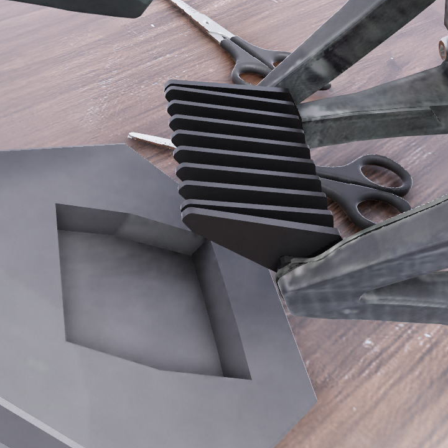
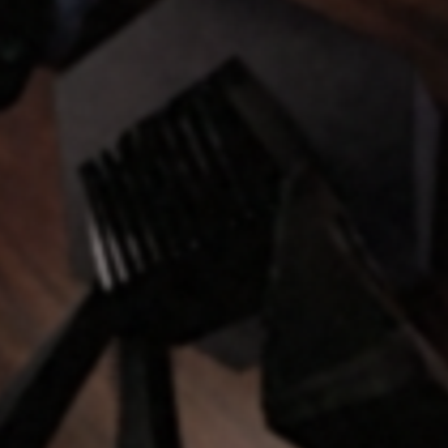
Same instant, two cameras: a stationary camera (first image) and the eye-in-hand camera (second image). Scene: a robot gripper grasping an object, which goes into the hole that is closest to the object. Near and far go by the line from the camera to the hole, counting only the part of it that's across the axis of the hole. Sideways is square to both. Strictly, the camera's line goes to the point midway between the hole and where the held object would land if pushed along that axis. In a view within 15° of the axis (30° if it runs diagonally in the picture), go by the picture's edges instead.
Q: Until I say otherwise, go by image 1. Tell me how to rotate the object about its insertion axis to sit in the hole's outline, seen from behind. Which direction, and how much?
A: Counterclockwise, 3 degrees
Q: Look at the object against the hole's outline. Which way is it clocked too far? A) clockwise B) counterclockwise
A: A
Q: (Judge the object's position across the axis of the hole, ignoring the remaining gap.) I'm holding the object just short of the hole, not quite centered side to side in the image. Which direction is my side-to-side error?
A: Rightward.
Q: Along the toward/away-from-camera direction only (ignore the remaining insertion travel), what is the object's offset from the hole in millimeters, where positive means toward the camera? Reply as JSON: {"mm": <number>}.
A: {"mm": -4.4}
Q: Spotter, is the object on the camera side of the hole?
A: No
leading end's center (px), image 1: [247, 199]
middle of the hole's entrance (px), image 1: [154, 285]
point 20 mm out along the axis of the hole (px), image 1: [193, 243]
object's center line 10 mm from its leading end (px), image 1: [279, 175]
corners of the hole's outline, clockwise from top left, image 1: [54, 190], [210, 237], [253, 380], [67, 360]
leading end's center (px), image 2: [206, 215]
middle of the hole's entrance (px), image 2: [226, 177]
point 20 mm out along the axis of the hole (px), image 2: [209, 190]
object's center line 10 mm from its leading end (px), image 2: [195, 232]
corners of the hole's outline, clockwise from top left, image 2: [106, 144], [248, 45], [355, 213], [206, 299]
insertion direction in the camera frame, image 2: [0.21, -0.16, 0.96]
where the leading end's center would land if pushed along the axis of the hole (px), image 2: [239, 187]
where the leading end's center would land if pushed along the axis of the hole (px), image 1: [166, 283]
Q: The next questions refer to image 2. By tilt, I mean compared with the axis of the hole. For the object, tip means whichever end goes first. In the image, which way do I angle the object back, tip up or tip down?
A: Tip down
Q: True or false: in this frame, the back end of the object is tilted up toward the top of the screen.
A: False
